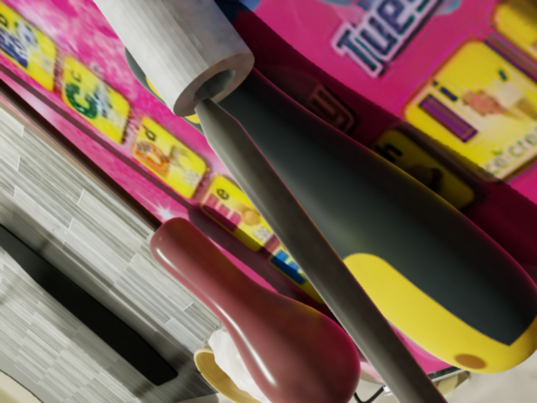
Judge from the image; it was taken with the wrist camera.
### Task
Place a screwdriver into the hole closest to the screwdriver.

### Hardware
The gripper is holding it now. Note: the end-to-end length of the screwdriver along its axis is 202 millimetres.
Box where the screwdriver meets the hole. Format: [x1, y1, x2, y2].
[140, 50, 300, 210]
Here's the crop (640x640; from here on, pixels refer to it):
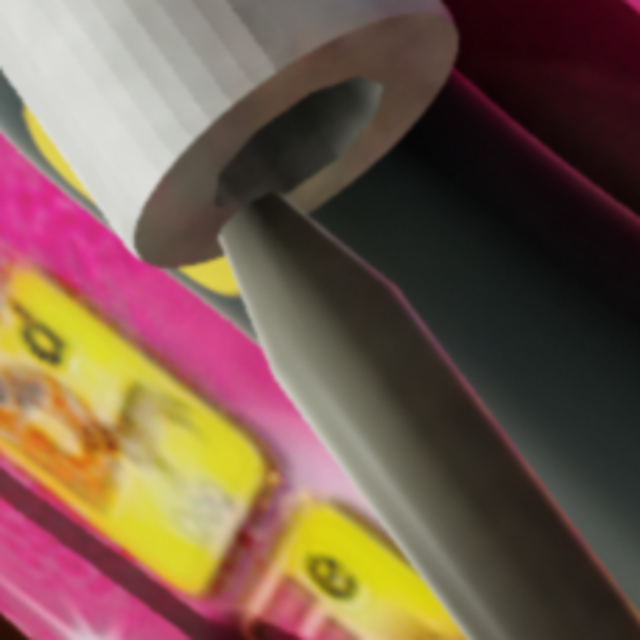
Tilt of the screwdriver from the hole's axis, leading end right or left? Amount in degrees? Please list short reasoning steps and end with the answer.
Leading end at (249, 215)
10 mm back along its center line: (388, 403)
If it were straight, that would be at (383, 403)
The difference has a component of 3.5 px right
At about 23.91 px/mm, that's 3.5 / 23.91 = 0.1 mm
Its rear end leans asin(0.1 / 10) = 1° that way, so its leading end points left
So: Left, 1°
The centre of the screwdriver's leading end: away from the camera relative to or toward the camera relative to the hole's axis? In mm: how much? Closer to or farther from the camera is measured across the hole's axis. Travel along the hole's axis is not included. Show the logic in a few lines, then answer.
Leading end at (249, 215), hole at (298, 145)
Gap along the axis ≈ 1.0 mm
Pushed straight in, it lands at (235, 196)
Its miss has a component of 4.0 px away from the camera
Scale that way ≈ 8.04 px/mm
Offset = 4.0 / 8.04 = 0.5 mm
So: Away, 0.5 mm
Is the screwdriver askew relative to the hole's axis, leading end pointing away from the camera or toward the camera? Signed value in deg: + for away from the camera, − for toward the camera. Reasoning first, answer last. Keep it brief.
If it were straight, the screwdriver would be seen about 71° from end-on
It's seen about 75° from end-on
Its rear end leans 75 - 71 = 4° away from the camera, so its leading end points toward the camera
So: -4
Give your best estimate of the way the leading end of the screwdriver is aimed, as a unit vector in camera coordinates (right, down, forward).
[-0.59, -0.80, 0.07]
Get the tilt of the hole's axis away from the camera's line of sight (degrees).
71°
